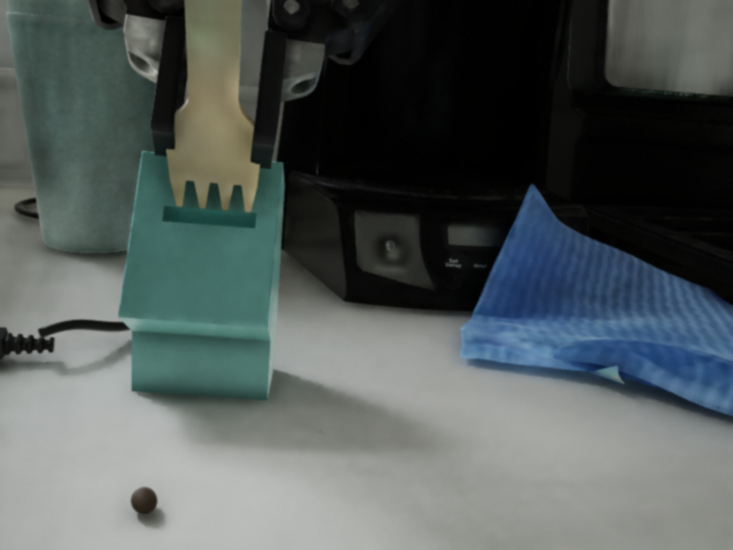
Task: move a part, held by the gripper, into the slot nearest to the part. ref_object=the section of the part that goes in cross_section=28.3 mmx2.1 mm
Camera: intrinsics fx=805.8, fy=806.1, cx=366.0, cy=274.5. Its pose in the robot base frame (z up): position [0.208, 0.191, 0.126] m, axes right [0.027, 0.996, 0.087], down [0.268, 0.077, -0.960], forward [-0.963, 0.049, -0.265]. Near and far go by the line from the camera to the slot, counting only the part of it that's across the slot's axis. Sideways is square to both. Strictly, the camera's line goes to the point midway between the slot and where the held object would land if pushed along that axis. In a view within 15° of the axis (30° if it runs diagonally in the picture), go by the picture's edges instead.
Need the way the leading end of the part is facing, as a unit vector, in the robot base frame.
[-0.66, -0.07, -0.75]
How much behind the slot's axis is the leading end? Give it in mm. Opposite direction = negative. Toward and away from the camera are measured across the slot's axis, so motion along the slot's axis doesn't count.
+1.2
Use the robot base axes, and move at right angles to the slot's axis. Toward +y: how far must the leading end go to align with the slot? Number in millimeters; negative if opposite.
-1.9
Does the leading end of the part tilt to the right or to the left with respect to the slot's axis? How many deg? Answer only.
11 degrees left
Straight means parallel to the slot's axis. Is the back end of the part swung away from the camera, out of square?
Yes
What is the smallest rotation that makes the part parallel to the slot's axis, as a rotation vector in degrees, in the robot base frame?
[2, 18, -4]
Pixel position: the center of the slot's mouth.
(209, 217)
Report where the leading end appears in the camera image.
(214, 206)
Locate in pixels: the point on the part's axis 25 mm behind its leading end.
(214, 158)
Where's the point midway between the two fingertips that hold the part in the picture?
(213, 149)
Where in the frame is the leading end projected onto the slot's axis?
(207, 212)
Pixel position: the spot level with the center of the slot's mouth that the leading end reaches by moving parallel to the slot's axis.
(215, 211)
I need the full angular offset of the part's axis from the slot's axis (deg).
18
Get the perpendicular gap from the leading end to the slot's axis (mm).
2.8
